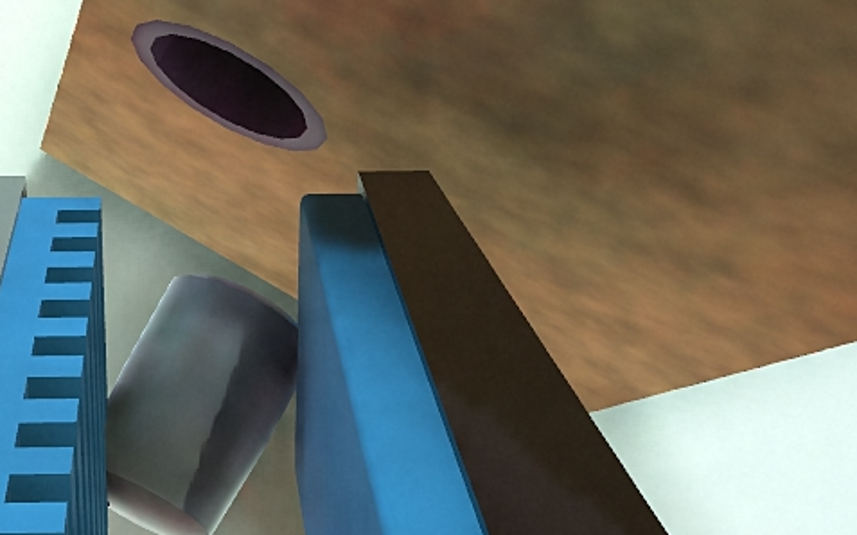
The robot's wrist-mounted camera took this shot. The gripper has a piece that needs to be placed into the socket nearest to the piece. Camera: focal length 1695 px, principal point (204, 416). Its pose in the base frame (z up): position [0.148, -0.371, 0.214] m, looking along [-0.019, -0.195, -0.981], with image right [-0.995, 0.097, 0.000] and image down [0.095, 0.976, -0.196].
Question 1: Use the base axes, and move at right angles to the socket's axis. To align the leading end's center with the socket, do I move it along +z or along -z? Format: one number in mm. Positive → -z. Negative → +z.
1.8
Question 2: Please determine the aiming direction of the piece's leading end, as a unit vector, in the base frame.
[-0.54, -0.84, -0.07]
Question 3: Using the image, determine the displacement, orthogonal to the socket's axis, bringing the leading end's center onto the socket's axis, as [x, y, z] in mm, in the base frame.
[5.8, -3.9, -1.8]
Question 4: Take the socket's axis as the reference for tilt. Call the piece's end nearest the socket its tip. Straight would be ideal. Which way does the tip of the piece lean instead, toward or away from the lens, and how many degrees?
Away from the lens, 4°
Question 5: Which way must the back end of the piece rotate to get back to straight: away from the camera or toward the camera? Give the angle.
Away from the camera, 4°
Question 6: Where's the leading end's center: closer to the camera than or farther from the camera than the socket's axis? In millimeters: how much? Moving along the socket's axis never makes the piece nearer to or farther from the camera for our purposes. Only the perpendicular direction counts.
Closer, 2.7 mm
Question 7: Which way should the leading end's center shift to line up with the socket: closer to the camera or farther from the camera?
Farther
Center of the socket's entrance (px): (228, 88)
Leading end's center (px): (246, 310)
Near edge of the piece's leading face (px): (261, 289)
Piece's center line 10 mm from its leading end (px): (158, 473)
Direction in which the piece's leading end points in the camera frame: [0.46, -0.85, 0.24]
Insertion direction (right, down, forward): [0.47, -0.86, 0.17]
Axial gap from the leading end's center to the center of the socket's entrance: 11.2 mm
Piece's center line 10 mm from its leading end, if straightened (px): (155, 474)
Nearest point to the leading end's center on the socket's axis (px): (131, 259)
